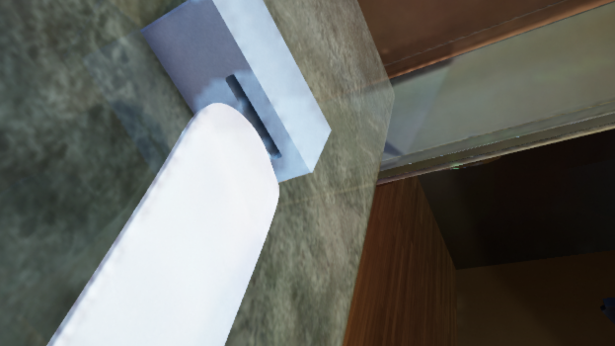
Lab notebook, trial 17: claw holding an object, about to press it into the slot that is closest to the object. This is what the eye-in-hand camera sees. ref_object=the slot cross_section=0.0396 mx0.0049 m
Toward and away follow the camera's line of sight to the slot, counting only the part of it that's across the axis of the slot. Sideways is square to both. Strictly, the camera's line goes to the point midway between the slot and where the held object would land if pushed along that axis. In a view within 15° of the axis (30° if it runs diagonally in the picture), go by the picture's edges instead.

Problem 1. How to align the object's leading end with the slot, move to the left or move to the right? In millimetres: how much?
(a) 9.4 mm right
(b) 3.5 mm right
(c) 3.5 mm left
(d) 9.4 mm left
c

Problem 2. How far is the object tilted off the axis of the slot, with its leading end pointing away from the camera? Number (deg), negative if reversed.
7

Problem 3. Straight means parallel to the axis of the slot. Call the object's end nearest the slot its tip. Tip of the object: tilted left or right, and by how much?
Left by 4°

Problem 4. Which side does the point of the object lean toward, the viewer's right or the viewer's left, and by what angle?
The viewer's left, 4°

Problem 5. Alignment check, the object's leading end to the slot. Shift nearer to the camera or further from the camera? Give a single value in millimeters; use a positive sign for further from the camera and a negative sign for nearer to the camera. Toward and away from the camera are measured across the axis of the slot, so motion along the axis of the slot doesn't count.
15.4

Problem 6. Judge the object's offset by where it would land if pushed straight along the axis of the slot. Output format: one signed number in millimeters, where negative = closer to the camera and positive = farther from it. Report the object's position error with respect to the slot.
-15.4
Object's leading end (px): (254, 135)
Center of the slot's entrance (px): (254, 118)
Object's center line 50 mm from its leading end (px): (205, 229)
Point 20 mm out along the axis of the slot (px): (235, 143)
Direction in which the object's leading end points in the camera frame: [0.17, -0.48, 0.86]
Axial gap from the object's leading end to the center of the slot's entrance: 30.2 mm
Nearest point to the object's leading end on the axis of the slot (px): (224, 157)
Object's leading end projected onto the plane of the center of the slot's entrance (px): (281, 97)
